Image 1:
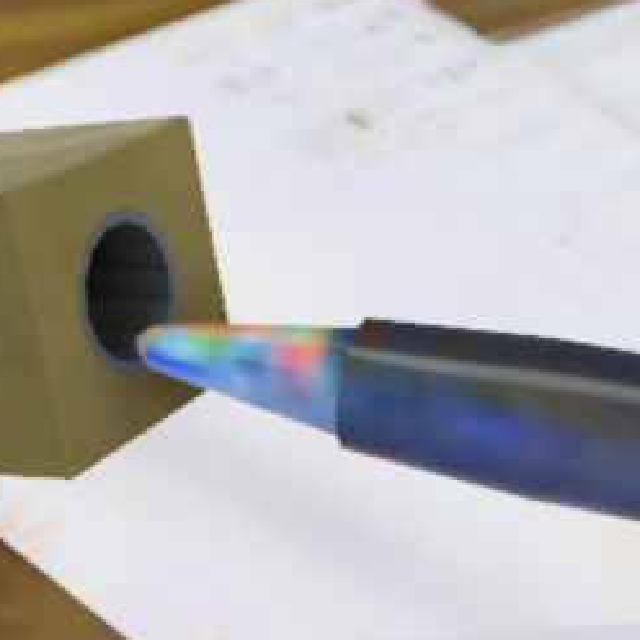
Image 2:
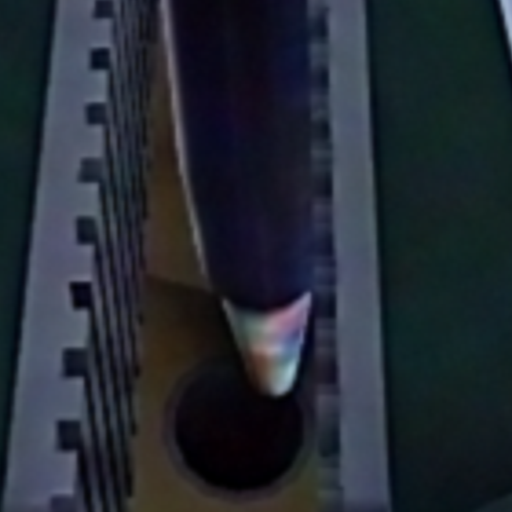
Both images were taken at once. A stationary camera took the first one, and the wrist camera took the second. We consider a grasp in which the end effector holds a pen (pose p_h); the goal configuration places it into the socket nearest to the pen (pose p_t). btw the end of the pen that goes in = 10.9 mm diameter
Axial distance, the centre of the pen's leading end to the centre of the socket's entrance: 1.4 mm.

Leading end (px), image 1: (136, 342)
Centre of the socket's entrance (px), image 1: (129, 291)
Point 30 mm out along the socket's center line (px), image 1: (466, 285)
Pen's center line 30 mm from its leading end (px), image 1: (507, 411)
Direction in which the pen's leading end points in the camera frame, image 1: [-0.91, -0.16, 0.38]
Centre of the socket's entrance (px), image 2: (238, 426)
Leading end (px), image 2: (273, 389)
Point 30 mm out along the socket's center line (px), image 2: (268, 305)
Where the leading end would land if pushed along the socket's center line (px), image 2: (272, 394)
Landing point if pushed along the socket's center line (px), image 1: (122, 342)

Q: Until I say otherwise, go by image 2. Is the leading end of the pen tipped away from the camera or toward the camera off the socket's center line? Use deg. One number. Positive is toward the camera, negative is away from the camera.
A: 14.3

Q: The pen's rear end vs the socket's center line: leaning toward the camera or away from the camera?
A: Away

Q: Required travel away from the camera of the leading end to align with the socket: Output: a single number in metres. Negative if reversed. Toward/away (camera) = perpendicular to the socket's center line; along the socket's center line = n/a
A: -0.004

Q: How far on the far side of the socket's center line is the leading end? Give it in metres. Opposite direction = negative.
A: 0.004

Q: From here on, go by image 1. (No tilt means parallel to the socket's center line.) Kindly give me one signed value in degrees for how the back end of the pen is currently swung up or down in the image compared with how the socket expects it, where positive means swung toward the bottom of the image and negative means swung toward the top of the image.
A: +9.8°

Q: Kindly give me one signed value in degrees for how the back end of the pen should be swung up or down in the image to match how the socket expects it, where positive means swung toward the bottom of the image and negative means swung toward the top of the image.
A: -9.8°

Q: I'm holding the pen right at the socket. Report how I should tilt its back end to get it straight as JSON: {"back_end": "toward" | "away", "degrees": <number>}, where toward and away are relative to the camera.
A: {"back_end": "toward", "degrees": 15.2}

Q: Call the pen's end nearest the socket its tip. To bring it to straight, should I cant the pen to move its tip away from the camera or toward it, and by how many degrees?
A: Tip away from the camera, 15.2°
